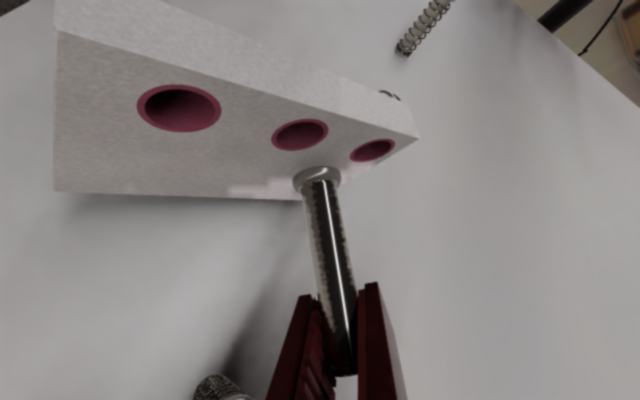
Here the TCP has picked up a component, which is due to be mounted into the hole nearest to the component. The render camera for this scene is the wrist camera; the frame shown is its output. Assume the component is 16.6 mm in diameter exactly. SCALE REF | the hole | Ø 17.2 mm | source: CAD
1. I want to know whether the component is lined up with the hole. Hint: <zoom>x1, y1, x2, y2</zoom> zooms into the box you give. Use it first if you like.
<zoom>150, 80, 470, 400</zoom>
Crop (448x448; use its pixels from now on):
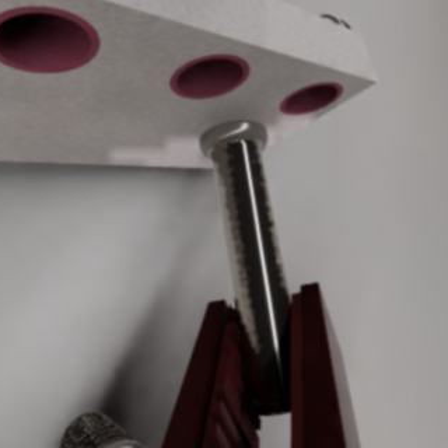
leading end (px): (232, 134)
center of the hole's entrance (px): (210, 78)
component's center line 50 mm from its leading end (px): (272, 355)
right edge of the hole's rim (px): (243, 70)
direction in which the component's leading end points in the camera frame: [-0.17, -0.94, 0.31]
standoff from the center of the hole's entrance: 16.2 mm
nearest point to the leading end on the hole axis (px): (223, 136)
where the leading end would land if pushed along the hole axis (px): (218, 76)
